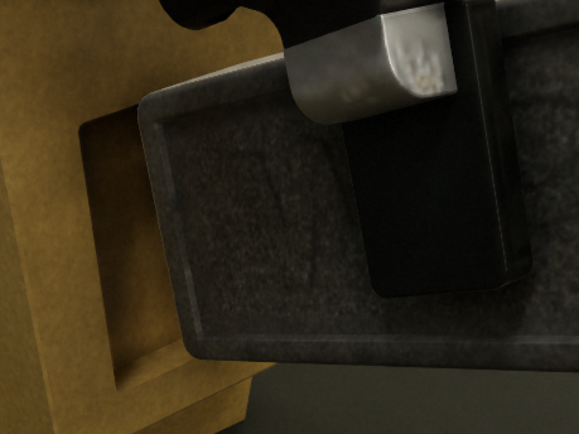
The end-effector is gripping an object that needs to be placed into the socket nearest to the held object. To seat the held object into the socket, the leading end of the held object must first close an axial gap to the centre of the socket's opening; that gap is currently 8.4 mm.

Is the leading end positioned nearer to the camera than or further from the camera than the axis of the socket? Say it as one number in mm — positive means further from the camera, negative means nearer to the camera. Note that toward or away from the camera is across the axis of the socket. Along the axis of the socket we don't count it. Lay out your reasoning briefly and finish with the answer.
Leading end at [208, 214], socket at [162, 241]
Gap along the axis ≈ 8.4 mm
Pushed straight in, it lands at [180, 210]
Its miss has a component of 12.7 px further from the camera
Scale that way ≈ 3.71 px/mm
Offset = 12.7 / 3.71 = 3.4 mm
Final answer: +3.4

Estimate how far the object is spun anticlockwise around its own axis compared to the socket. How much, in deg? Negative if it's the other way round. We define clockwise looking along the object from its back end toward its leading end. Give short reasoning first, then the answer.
Across its leading end, its midline runs from [183, 87] to [232, 332]
Matched to the socket, that would run from [181, 87] to [234, 331]
So it's rolled about 1° clockwise
Final answer: -1

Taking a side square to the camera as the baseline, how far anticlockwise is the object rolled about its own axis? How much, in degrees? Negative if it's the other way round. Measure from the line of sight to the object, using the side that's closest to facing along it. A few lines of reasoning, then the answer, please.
Across its leading end, its midline runs from [183, 87] to [232, 332]
Square to the camera, that would run from [201, 83] to [215, 337]
So it's rolled about 12° anticlockwise
Final answer: +12

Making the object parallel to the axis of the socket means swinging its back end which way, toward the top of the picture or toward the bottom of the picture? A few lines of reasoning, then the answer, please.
Leading end at [208, 214]
50 mm back along its center line: [439, 187]
If it were straight, that would be at [428, 237]
The difference has a component of 51.0 px toward the top of the picture
At about 6.6 px/mm, that's 51.0 / 6.6 = 7.7 mm
Its back end leans asin(7.7 / 50) = 9° that way, so its leading end points toward the bottom of the picture
Final answer: Down

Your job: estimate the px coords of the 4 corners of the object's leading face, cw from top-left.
[127, 105], [235, 69], [280, 309], [182, 356]

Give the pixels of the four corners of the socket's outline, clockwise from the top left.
[73, 126], [208, 79], [237, 339], [117, 395]
